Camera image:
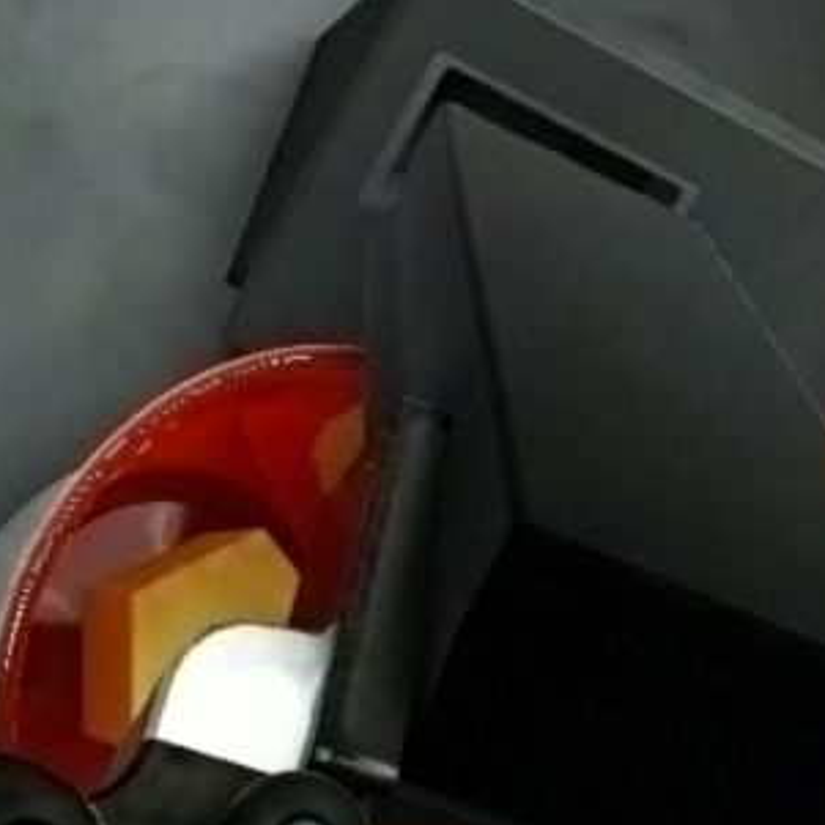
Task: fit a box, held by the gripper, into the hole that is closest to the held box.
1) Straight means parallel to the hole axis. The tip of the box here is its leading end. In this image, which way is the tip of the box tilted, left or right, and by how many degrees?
Left, 2 degrees
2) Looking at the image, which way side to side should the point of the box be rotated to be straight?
Right
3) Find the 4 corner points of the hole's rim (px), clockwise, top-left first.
(447, 64), (684, 189), (609, 318), (372, 198)
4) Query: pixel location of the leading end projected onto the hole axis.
(539, 235)
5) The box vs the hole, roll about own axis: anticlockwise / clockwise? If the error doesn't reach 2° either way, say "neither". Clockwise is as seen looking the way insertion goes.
neither
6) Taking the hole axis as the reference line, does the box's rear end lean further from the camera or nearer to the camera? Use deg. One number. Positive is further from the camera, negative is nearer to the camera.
3
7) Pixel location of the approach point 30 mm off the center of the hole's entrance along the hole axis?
(541, 245)
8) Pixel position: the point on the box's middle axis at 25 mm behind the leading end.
(553, 288)
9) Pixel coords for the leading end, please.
(536, 231)
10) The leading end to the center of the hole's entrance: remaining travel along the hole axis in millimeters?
25 mm
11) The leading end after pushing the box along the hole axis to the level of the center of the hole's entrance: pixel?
(527, 190)
